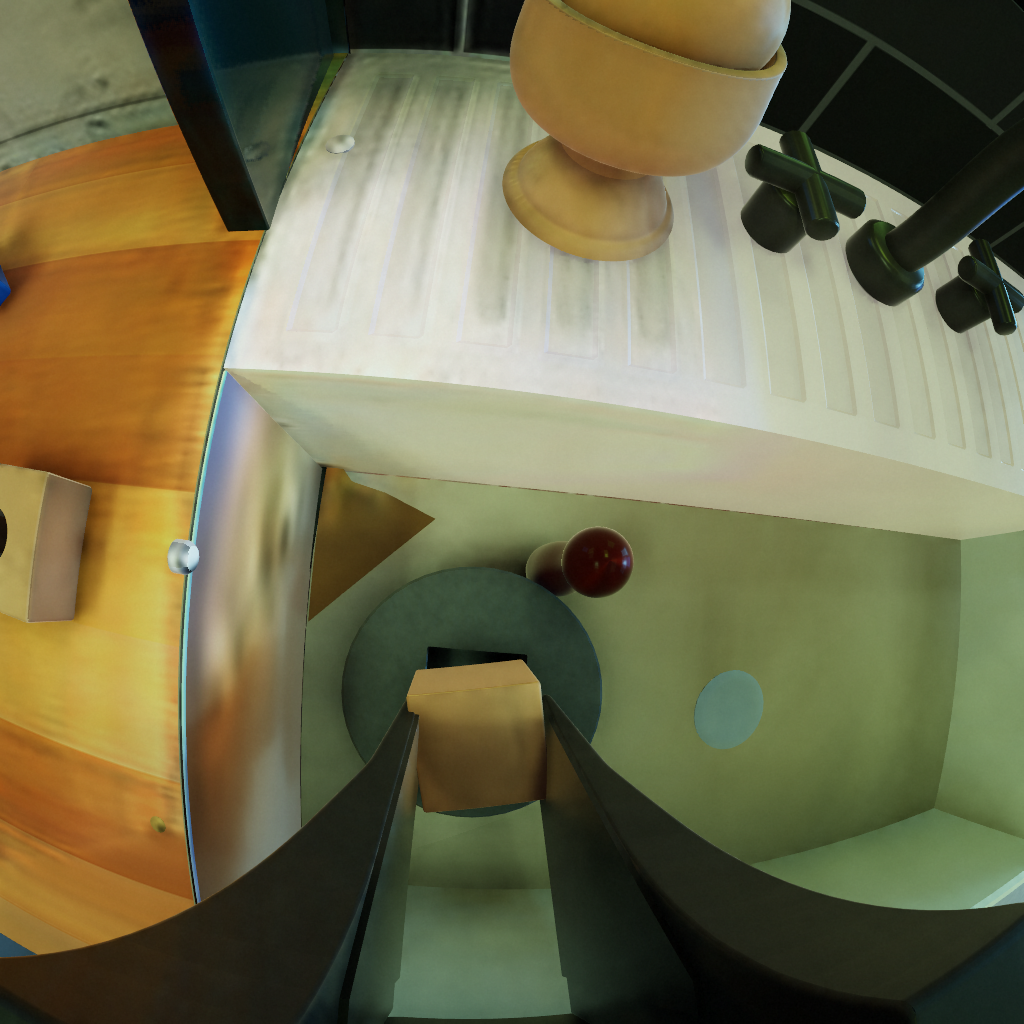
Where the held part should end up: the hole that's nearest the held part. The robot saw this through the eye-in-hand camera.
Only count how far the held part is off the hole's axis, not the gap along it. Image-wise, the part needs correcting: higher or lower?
Higher
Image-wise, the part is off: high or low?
Low
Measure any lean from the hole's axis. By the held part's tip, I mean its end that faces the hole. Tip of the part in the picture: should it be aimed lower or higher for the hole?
lower
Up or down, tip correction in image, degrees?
Down 2°
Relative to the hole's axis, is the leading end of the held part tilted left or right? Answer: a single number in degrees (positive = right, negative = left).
1
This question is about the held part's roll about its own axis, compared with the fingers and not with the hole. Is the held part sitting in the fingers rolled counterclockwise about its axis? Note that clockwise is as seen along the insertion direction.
yes
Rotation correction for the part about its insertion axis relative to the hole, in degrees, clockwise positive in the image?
+11
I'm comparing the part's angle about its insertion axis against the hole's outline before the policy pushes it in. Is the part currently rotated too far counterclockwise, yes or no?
Yes.
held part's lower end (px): (475, 715)
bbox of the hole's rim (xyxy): [420, 646, 527, 747]
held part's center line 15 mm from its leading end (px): (477, 731)
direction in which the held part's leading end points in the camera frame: [-0.11, 0.11, 0.99]
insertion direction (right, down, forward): [-0.12, 0.14, 0.98]
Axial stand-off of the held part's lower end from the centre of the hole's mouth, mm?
Unclear from nearly end-on: probably 9 to 26 mm. A look from the side would settle it.
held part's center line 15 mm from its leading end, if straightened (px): (478, 729)
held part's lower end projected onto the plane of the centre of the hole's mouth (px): (472, 704)
